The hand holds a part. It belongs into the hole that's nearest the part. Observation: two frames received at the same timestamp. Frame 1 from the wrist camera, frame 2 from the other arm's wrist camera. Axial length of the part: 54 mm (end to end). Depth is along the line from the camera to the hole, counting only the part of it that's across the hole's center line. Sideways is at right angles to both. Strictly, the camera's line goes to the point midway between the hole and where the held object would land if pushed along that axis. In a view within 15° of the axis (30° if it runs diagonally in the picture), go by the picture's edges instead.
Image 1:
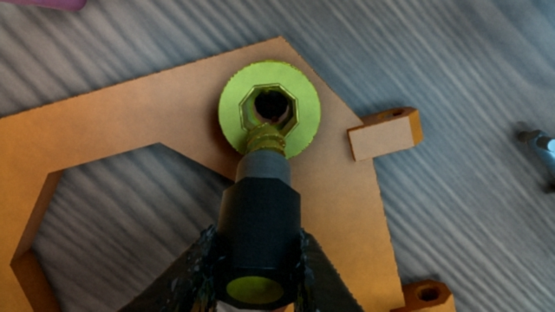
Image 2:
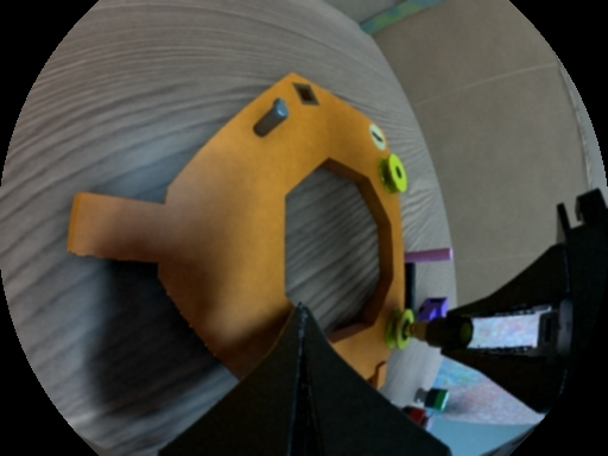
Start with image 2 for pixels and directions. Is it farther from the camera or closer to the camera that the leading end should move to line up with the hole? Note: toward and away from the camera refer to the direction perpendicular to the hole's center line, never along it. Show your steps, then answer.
Leading end at (409, 329), hole at (406, 329)
Gap along the axis ≈ 4.6 mm
Pushed straight in, it lands at (404, 329)
Its miss has a component of 2.6 px closer to the camera
Scale that way ≈ 0.42 px/mm
Offset = 2.6 / 0.42 = 6.2 mm
Answer: Farther
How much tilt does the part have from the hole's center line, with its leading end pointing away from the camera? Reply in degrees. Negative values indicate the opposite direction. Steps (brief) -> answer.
If it were straight, the part would be seen about 71° from end-on
It's seen about 42° from end-on
Its rear end leans 71 - 42 = 29° closer to the camera, so its leading end points farther from the camera
Answer: 29
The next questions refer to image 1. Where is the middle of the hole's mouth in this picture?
(269, 113)
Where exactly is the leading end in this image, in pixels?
(267, 135)
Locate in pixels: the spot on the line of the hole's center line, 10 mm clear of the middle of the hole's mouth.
(268, 119)
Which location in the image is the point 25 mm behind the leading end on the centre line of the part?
(262, 194)
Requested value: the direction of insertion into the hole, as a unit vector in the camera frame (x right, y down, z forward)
[0.00, -0.27, 0.96]
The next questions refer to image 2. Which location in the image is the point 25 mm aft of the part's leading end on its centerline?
(432, 331)
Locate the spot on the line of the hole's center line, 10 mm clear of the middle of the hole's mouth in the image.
(417, 330)
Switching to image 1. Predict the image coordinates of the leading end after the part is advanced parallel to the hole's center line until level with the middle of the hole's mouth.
(267, 132)
